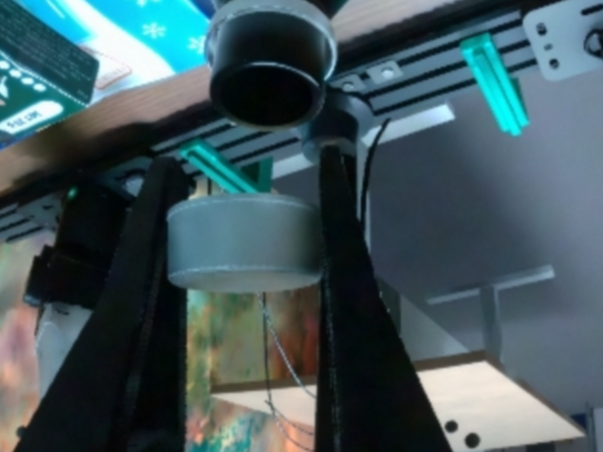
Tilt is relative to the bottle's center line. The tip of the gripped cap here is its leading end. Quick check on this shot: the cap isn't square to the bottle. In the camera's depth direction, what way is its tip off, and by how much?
Toward the camera, 13°

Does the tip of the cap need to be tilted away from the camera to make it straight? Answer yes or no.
yes

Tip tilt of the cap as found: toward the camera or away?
As found, the tip is tilted 13° toward the camera.

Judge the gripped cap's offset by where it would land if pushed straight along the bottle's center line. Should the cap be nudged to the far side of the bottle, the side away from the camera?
No

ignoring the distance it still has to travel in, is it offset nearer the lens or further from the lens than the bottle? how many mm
further from the lens, 6.9 mm

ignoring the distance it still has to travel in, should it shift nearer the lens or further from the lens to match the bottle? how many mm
nearer the lens, 6.9 mm

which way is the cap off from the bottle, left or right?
left

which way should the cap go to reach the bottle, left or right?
right

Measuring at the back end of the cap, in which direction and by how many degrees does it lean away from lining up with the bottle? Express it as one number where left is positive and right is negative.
-6°

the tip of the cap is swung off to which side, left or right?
left

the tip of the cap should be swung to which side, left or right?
right
